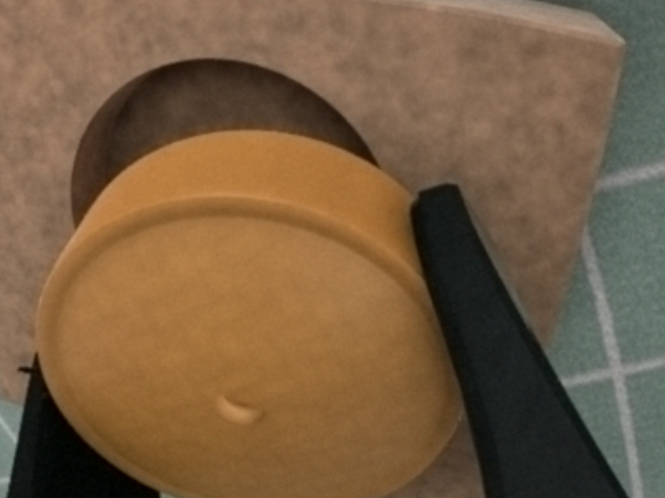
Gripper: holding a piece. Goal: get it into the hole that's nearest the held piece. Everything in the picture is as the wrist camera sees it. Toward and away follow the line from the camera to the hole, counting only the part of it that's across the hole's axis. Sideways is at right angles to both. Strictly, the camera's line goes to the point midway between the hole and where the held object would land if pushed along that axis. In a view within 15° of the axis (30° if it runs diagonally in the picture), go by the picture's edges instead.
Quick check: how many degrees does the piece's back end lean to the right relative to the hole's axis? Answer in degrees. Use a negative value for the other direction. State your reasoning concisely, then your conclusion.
Leading end at (261, 310)
20 mm back along its center line: (241, 401)
If it were straight, that would be at (216, 384)
The difference has a component of 30.3 px to the right
At about 7.34 px/mm, that's 30.3 / 7.34 = 4.1 mm
Its back end leans asin(4.1 / 20) = 12° that way, so its leading end points to the left
=> 12
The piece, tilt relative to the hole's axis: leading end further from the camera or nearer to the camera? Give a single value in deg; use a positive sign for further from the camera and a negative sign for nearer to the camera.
-1
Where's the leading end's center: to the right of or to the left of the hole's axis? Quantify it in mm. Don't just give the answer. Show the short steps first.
Leading end at (261, 310), hole at (222, 230)
Gap along the axis ≈ 18.1 mm
Pushed straight in, it lands at (292, 260)
Its miss has a component of 74.4 px to the right
Scale that way ≈ 5.6 px/mm
Offset = 74.4 / 5.6 = 13.3 mm
=> right, 13.3 mm
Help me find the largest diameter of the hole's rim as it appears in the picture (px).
346 px
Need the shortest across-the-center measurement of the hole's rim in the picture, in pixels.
294 px
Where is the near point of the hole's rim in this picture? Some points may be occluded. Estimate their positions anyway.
(316, 93)
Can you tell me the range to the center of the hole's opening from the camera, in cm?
12.9 cm
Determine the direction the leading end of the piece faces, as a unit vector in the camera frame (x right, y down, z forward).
[0.19, -0.67, 0.72]
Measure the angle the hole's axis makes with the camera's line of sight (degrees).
32°
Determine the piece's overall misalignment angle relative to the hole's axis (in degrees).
12°
